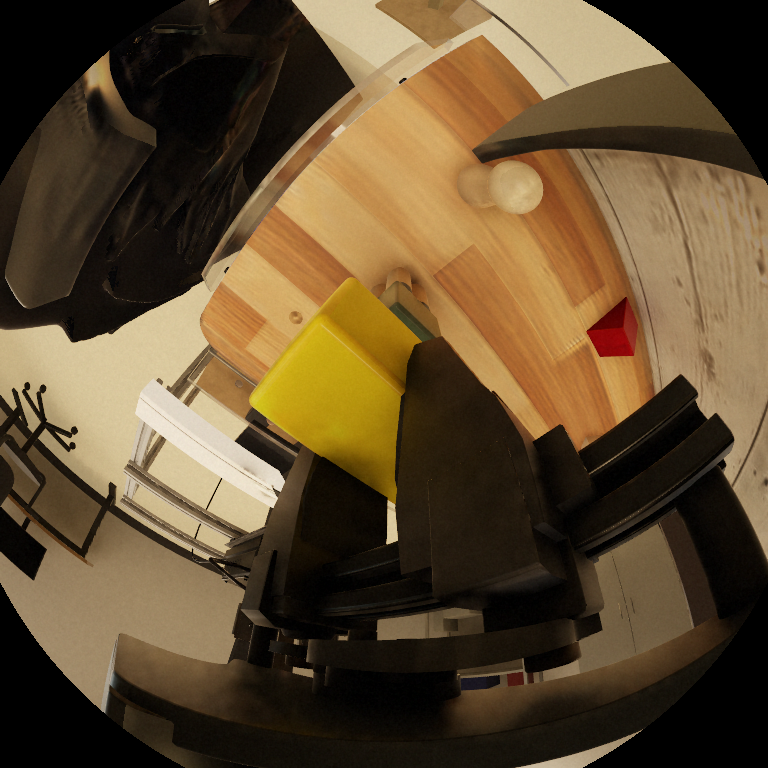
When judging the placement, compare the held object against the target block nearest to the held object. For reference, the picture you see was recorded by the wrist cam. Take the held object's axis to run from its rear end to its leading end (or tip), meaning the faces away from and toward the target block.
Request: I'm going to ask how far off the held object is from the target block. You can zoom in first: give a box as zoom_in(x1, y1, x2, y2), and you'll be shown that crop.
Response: zoom_in(260, 210, 580, 530)
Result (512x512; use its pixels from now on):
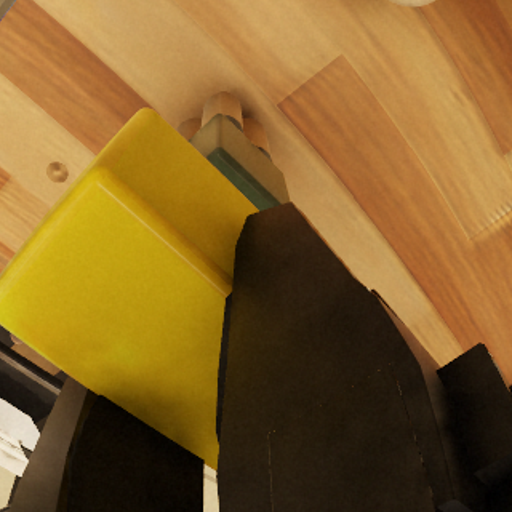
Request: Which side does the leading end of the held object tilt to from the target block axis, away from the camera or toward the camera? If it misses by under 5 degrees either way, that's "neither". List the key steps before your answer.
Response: If it were straight, the held object would be seen about 37° from end-on
It's seen about 34° from end-on
Its rear end leans 37 - 34 = 3° toward the camera, so its leading end points away from the camera
=> neither
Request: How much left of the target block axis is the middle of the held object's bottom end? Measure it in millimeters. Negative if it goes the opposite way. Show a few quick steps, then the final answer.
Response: Leading end at [218, 272], target block at [217, 222]
Gap along the axis ≈ 32.4 mm
Pushed straight on, it lands at [219, 191]
Its miss has a component of 1.1 px right
Scale that way ≈ 4.09 px/mm
Offset = 1.1 / 4.09 = 0.3 mm
=> -0.3
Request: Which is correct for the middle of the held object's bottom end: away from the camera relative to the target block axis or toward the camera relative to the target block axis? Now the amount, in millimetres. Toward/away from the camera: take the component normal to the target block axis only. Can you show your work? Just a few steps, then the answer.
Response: Leading end at [218, 272], target block at [217, 222]
Gap along the axis ≈ 32.4 mm
Pushed straight on, it lands at [219, 191]
Its miss has a component of 31.1 px toward the camera
Scale that way ≈ 3.57 px/mm
Offset = 31.1 / 3.57 = 8.7 mm
=> 8.7 mm toward
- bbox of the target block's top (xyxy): [136, 146, 299, 286]
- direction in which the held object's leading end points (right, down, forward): [0.10, -0.56, 0.82]
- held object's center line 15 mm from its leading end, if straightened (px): [217, 328]
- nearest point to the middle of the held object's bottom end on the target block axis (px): [216, 308]
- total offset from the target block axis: 8.7 mm
